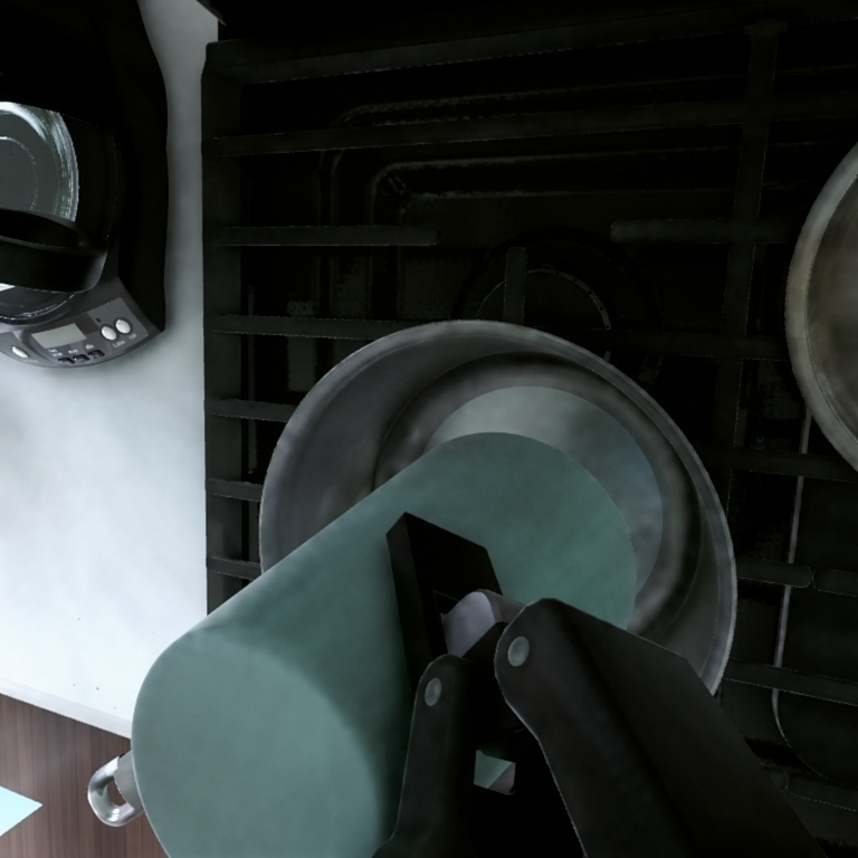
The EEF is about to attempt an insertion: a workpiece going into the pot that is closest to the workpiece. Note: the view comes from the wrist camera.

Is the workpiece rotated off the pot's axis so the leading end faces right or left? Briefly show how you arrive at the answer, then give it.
Leading end at (499, 564)
50 mm back along its center line: (439, 618)
If it were straight, that would be at (445, 621)
The difference has a component of 5.6 px left
At about 3.51 px/mm, that's 5.6 / 3.51 = 1.6 mm
Its tail end leans asin(1.6 / 50) = 2° that way, so its leading end points right
Final answer: Right
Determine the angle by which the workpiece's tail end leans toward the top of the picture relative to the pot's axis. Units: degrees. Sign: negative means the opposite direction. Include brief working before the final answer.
Leading end at (499, 564)
50 mm back along its center line: (439, 618)
If it were straight, that would be at (445, 621)
The difference has a component of 2.8 px toward the top of the picture
At about 3.53 px/mm, that's 2.8 / 3.53 = 0.8 mm
Its tail end leans asin(0.8 / 50) = 1° that way, so its leading end points toward the bottom of the picture
Final answer: 1
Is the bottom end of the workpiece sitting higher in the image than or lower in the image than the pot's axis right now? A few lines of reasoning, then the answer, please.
Leading end at (499, 564), pot at (465, 569)
Gap along the axis ≈ 32.1 mm
Pushed straight in, it lands at (524, 537)
Its miss has a component of 39.3 px toward the top of the picture
Scale that way ≈ 2.53 px/mm
Offset = 39.3 / 2.53 = 15.5 mm
Final answer: Higher
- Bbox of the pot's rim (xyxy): [264, 327, 723, 796]
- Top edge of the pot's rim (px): (467, 326)
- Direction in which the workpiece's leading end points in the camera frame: [0.41, -0.12, 0.90]
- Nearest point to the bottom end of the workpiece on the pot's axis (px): (434, 598)
